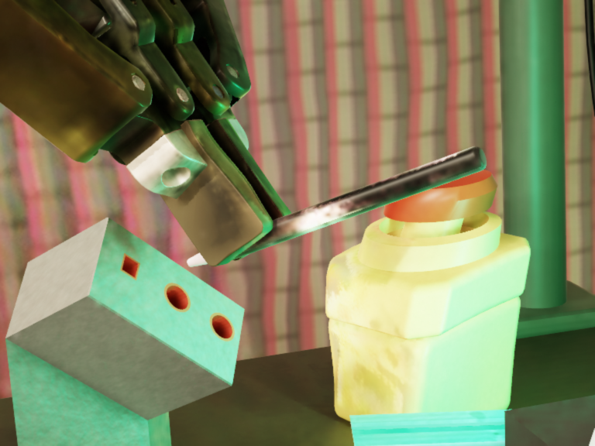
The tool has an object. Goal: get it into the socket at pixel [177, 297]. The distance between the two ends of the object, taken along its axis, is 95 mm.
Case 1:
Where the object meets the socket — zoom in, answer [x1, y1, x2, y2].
[120, 220, 230, 330]
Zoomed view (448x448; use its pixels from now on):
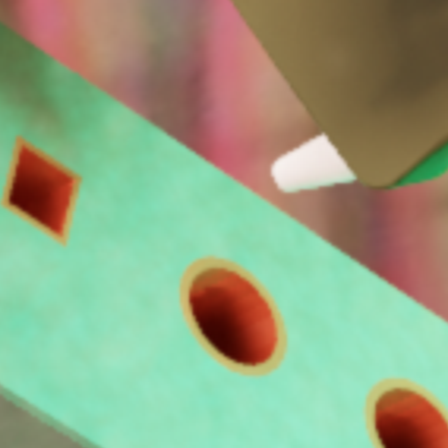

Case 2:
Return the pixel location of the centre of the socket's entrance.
(233, 316)

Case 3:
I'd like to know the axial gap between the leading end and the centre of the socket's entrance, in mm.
12.8 mm

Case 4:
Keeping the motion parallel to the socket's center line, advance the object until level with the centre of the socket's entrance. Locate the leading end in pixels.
(163, 236)

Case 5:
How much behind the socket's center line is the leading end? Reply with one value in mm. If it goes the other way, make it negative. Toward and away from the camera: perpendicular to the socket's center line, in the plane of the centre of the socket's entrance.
-3.0

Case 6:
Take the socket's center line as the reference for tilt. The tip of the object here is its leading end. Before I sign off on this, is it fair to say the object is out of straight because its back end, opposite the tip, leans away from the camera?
Yes

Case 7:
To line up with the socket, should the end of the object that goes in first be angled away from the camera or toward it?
away

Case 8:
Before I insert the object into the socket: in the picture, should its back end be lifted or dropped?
Lifted

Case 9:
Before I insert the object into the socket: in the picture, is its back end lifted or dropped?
Dropped

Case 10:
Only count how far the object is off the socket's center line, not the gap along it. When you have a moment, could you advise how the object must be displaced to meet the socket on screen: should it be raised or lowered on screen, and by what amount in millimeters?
Lowered, 7.7 mm
